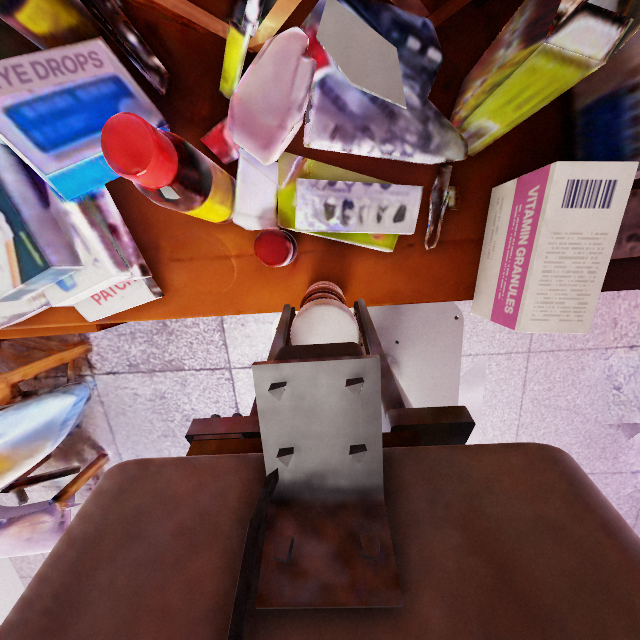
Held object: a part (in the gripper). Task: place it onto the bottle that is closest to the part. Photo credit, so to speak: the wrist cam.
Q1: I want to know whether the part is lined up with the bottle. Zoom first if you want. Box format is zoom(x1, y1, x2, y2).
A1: zoom(260, 260, 380, 380)
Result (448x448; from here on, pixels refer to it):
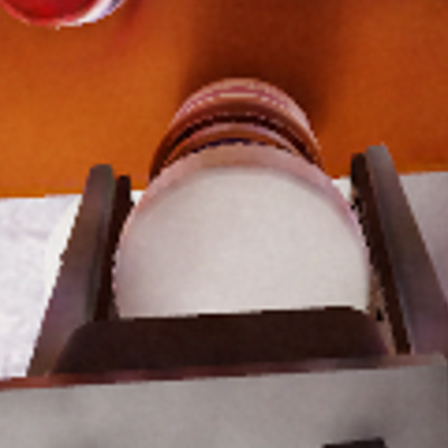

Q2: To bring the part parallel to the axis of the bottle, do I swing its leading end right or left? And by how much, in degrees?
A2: 0°

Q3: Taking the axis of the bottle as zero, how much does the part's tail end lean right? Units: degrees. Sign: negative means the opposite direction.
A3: 0

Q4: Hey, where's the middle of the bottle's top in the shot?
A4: (234, 214)

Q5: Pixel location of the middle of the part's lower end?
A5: (242, 261)

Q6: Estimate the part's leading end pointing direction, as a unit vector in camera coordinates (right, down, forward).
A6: [0.02, -0.32, 0.95]

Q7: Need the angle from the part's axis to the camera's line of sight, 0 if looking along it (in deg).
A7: 21°

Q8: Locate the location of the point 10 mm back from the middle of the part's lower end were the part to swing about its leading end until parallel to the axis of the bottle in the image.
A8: (241, 281)

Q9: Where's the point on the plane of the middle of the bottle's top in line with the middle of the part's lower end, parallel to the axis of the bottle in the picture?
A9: (243, 214)
